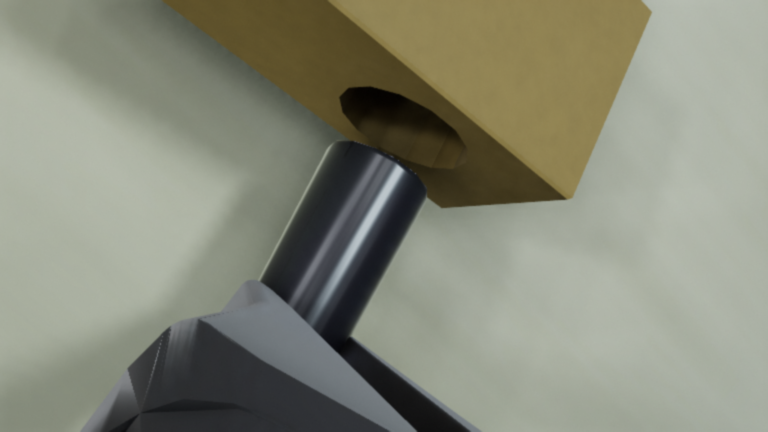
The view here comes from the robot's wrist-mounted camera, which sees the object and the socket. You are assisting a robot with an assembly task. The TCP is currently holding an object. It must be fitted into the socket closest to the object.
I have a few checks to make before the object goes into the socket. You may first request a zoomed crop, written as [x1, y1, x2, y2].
[250, 40, 560, 350]
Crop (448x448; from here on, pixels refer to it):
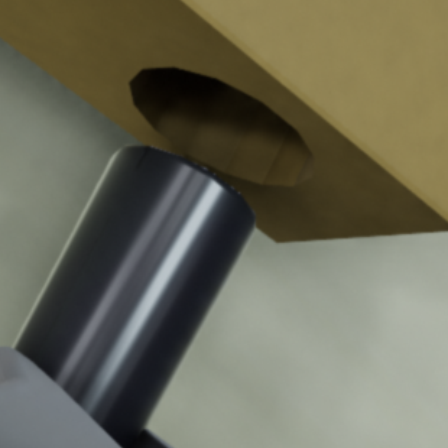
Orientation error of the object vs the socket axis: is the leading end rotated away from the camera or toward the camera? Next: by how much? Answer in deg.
0°
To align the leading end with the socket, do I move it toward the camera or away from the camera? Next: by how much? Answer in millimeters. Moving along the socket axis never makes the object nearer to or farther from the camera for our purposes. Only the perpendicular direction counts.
Toward, 5.8 mm
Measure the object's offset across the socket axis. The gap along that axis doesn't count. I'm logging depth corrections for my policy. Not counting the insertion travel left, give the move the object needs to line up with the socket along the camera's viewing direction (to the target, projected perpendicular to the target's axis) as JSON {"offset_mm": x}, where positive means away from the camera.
{"offset_mm": -5.8}
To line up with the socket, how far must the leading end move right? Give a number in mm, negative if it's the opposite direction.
+0.4
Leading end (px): [186, 188]
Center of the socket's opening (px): [220, 129]
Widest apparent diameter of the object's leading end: 160 px
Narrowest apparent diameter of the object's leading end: 53 px
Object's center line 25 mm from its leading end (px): [83, 380]
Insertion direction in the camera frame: [0.43, -0.85, 0.29]
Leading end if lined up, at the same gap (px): [197, 174]
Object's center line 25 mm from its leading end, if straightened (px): [86, 381]
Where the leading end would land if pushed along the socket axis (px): [208, 146]
